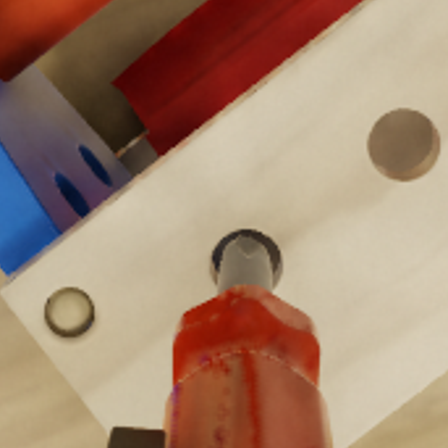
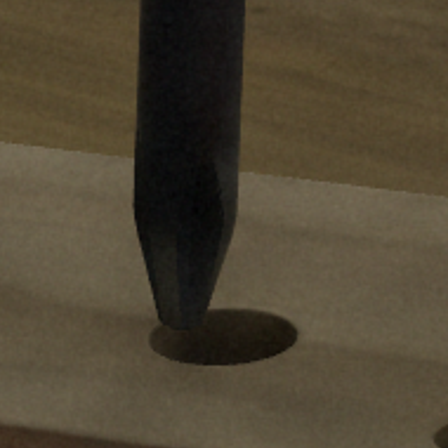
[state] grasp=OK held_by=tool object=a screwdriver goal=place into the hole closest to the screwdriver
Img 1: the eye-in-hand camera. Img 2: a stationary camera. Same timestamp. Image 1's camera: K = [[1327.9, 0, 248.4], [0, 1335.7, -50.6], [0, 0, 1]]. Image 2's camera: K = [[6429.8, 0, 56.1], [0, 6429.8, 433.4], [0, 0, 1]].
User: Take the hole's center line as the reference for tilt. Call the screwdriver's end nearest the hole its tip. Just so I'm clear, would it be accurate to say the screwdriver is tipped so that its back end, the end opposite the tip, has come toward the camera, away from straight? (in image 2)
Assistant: No
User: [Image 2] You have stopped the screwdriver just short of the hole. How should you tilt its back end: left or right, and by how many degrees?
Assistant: Left, 5°
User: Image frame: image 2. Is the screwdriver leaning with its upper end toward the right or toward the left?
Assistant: Its upper end is leaning toward the right.
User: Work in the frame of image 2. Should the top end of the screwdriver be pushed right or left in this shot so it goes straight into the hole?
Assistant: Left.
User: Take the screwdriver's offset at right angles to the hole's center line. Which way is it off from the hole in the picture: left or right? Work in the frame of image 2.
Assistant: Left
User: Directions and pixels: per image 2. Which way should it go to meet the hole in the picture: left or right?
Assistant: Right
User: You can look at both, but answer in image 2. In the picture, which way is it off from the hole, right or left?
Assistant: left
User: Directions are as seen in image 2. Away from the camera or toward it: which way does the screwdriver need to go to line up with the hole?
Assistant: away
